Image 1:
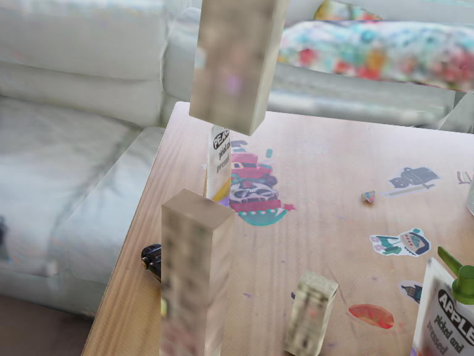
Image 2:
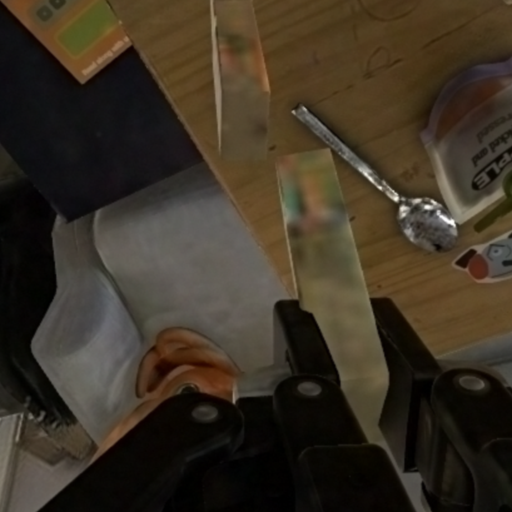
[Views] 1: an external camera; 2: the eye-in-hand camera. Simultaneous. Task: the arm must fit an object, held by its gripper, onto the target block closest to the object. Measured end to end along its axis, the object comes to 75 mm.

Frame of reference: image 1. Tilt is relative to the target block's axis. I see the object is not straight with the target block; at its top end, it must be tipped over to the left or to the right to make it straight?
It must be tipped to the left.

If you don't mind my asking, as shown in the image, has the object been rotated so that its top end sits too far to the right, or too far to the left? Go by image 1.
Its top end sits 4° too far to the right.

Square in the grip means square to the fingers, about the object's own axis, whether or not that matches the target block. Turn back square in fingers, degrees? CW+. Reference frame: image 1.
+11°

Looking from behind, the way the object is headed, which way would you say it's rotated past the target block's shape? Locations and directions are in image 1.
Counterclockwise.

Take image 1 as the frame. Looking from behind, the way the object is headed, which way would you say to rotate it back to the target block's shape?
Clockwise.

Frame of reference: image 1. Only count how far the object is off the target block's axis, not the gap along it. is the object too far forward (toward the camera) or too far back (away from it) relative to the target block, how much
too far back, 13 mm

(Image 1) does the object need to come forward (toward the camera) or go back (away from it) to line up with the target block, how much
forward, 13 mm

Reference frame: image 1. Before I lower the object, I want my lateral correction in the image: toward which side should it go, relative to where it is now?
The left.

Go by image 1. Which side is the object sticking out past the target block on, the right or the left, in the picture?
right

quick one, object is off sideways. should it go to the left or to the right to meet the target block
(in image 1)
to the left
